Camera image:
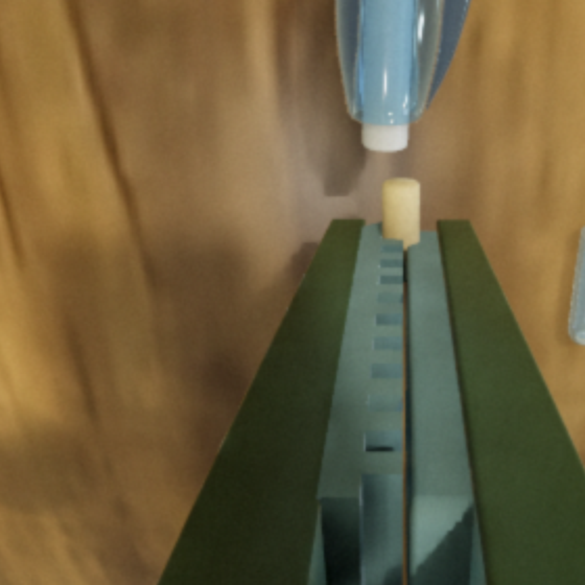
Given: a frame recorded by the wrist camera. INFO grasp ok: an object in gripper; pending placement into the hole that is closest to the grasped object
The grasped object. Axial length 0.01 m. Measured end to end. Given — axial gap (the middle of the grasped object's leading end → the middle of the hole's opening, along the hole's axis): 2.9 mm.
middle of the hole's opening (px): (384, 144)
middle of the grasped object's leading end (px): (400, 181)
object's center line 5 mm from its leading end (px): (400, 232)
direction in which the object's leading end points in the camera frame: [0.01, -0.94, -0.34]
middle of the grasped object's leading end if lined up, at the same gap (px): (384, 173)
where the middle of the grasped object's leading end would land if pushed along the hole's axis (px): (401, 152)

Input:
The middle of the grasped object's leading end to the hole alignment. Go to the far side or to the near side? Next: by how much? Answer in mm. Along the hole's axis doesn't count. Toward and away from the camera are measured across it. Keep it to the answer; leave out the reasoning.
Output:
far side, 2.2 mm

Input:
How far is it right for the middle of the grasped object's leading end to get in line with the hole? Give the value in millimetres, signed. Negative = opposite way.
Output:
-1.6

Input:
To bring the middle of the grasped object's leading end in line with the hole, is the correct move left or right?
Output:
left

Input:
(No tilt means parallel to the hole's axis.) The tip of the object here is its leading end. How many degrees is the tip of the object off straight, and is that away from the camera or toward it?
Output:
6.0°, away from the camera

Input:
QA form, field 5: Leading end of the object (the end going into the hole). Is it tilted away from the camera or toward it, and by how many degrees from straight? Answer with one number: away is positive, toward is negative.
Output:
6.0°
